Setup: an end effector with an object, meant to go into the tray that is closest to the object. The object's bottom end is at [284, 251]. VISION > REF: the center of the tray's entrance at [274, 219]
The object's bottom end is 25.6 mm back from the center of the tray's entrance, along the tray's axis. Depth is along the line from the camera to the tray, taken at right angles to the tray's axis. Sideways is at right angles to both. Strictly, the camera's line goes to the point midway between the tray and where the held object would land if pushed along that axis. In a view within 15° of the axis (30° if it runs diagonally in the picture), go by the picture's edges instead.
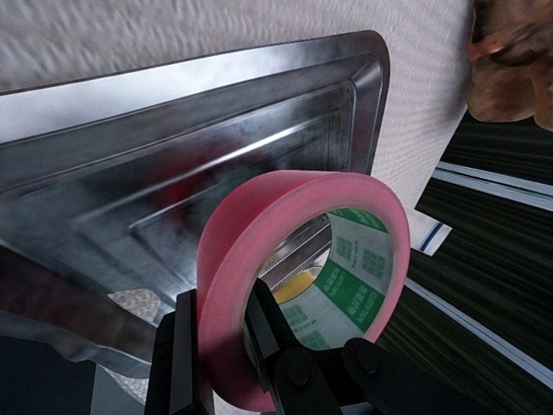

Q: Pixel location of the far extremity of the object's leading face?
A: [325, 285]
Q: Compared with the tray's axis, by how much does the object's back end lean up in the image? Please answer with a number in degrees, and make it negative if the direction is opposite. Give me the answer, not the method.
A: 2
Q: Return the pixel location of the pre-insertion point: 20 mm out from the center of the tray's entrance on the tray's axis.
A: [291, 234]
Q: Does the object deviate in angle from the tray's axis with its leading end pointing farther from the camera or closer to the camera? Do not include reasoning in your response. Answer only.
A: Farther
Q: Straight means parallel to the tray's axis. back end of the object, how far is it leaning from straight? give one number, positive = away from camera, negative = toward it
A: -20°
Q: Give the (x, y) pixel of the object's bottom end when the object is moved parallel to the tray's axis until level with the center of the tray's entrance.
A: [263, 230]
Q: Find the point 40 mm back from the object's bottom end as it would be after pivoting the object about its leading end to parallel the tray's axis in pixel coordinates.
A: [336, 303]
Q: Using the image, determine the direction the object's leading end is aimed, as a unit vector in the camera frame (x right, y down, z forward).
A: [-0.42, -0.21, 0.88]
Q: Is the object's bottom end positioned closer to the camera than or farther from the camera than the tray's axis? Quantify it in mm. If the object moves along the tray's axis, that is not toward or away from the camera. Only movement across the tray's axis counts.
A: Closer, 2 mm
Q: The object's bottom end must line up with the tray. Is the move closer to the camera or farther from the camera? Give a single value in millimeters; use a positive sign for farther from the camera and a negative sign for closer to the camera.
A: 2
